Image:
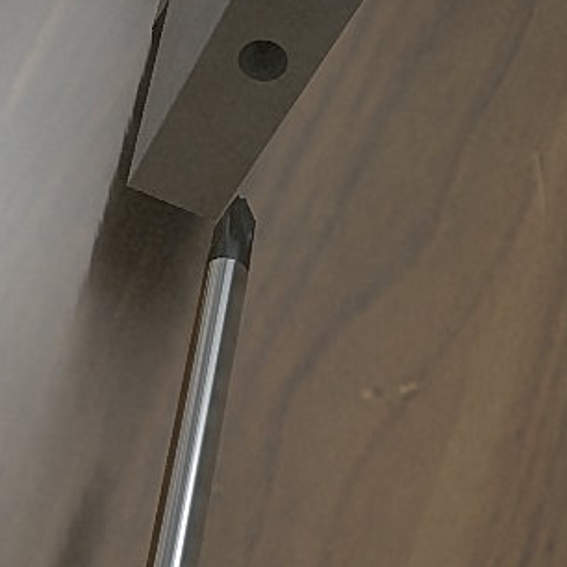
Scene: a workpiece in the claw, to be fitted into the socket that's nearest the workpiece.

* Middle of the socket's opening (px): x=263, y=60
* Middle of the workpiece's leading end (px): x=239, y=199
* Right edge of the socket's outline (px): x=288, y=64
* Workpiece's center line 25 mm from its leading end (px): x=214, y=336
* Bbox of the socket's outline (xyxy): [238, 40, 288, 81]
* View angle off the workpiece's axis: 44 deg
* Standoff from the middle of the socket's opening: 26.3 mm
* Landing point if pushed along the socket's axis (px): x=261, y=74
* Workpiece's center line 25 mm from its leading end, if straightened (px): x=216, y=337

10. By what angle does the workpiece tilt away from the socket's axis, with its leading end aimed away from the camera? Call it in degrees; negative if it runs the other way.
0

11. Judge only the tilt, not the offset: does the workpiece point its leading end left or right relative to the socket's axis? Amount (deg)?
1 deg right

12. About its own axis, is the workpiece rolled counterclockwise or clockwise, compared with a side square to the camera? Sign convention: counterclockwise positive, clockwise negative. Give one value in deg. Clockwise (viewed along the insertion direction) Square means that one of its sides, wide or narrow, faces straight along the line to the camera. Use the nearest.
-18

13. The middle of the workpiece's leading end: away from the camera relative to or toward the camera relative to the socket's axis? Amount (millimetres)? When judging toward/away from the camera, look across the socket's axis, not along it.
2.4 mm away
